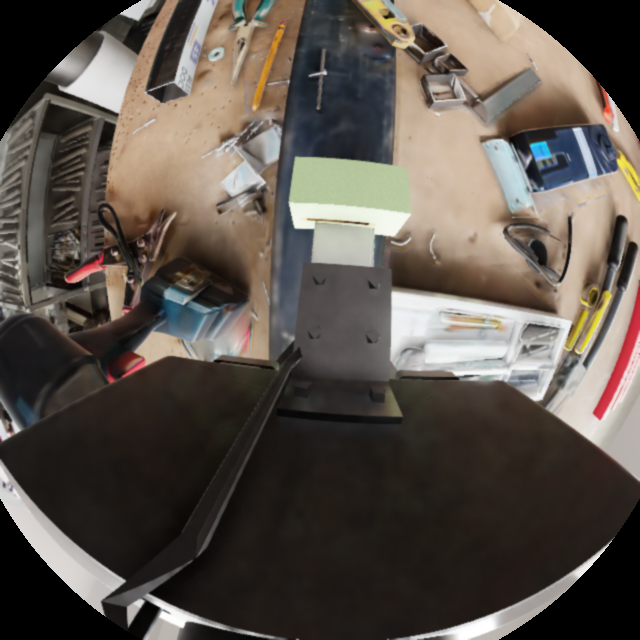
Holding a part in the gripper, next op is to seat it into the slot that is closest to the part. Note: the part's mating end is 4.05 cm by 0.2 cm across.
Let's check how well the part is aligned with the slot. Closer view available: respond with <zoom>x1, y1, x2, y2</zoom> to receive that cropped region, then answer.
<zoom>290, 150, 420, 280</zoom>
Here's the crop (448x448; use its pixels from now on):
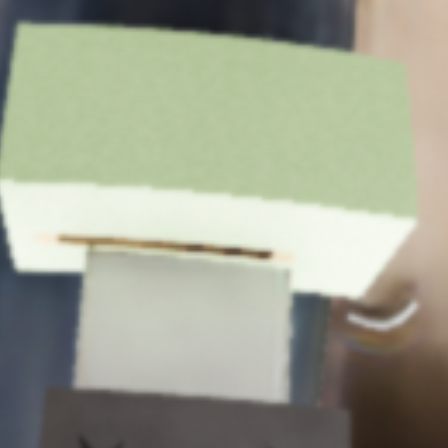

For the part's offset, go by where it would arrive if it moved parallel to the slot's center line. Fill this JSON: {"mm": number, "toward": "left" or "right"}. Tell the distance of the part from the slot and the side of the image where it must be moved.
{"mm": 4.6, "toward": "left"}

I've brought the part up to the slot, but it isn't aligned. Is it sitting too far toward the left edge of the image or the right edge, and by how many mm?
The right edge, 4.6 mm

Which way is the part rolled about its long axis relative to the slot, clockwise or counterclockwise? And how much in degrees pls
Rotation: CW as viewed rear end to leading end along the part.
Counterclockwise, 2.7 degrees

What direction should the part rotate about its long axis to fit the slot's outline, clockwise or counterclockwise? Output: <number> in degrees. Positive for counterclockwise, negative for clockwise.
-2.7
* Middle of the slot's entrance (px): [165, 245]
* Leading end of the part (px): [188, 255]
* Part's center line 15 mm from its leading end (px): [185, 326]
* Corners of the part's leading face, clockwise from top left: [85, 248], [291, 262], [289, 265], [86, 252]
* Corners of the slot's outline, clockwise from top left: [56, 235], [273, 252], [270, 259], [57, 242]
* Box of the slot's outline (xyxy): [56, 235, 273, 259]
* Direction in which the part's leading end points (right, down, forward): [0.07, -1.00, 0.02]
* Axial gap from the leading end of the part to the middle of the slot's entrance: 1.1 mm
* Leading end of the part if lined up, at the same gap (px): [165, 250]
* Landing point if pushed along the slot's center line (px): [189, 250]
